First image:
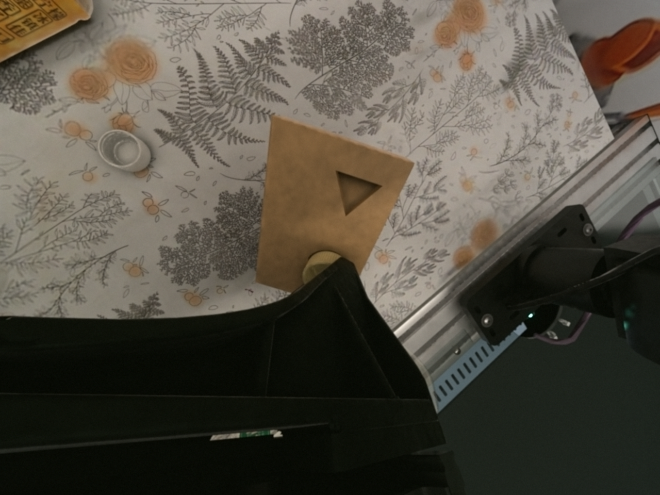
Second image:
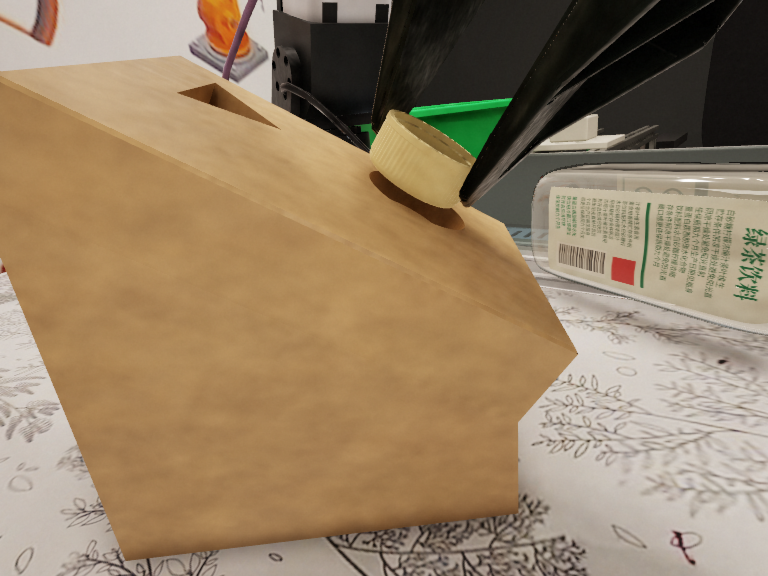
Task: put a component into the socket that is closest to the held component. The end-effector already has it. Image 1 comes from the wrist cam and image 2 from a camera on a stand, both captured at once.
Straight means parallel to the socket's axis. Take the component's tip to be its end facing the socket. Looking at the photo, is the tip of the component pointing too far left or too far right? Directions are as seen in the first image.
It's pointing too far right.
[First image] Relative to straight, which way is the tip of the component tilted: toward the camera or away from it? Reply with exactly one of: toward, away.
toward
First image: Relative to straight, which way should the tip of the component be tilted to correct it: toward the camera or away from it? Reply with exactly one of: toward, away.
away
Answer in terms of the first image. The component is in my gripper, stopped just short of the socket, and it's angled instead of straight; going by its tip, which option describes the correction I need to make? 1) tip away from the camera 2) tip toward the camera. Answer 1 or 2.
1
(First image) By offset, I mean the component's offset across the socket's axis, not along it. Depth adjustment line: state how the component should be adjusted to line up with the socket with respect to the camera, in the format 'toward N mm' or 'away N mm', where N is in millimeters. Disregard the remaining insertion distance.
away 4 mm
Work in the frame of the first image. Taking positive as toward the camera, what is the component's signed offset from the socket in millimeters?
+4 mm
